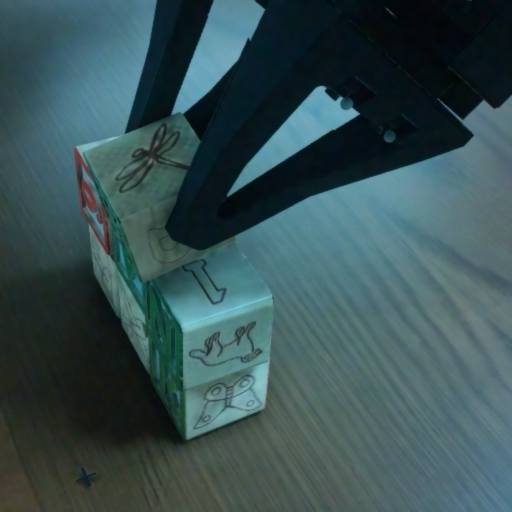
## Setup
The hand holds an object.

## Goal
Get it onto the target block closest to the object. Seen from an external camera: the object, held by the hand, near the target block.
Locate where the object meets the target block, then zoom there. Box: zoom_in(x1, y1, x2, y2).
zoom_in(0, 40, 300, 340)
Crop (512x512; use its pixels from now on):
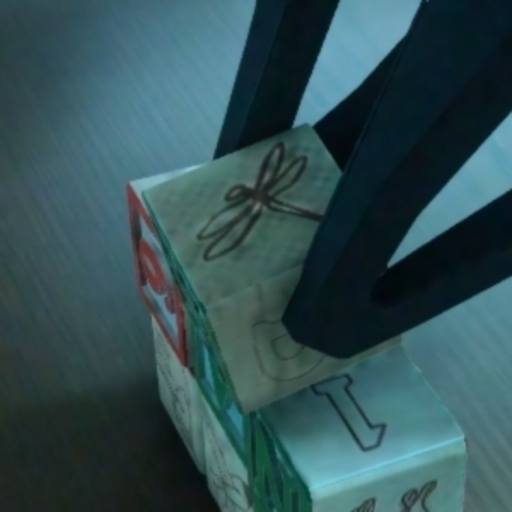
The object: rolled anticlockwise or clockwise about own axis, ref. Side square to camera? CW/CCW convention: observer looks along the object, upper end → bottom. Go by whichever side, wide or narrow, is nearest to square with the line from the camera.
Anticlockwise
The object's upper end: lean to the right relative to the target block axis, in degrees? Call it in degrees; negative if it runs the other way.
-10
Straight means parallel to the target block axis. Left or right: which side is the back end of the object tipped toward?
Left
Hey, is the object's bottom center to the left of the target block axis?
Yes
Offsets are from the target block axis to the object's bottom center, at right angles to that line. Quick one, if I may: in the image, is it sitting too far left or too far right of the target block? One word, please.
left
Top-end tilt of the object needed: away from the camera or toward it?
The top end needs tilting 10° away from the camera.
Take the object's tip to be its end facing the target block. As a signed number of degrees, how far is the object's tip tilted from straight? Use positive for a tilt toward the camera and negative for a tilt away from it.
-10°
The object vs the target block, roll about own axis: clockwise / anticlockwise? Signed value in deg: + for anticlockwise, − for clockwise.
-1
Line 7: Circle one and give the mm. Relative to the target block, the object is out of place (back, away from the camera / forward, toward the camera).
Back, away from the camera, 11 mm
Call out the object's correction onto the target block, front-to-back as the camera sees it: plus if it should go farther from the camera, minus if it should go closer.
-11 mm
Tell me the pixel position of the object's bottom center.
[291, 325]
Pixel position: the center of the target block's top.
[354, 408]
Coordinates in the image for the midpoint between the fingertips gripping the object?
[268, 278]
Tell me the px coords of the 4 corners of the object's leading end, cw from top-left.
[182, 303], [335, 237], [404, 347], [242, 421]
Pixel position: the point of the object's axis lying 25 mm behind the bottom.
[262, 228]
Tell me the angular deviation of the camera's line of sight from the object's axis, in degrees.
40 degrees
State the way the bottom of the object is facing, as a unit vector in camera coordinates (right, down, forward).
[0.10, 0.60, 0.79]
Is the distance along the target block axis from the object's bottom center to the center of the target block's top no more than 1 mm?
No
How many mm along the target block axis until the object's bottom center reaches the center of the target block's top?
10 mm
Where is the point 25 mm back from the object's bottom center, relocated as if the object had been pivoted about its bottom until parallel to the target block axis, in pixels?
[288, 208]
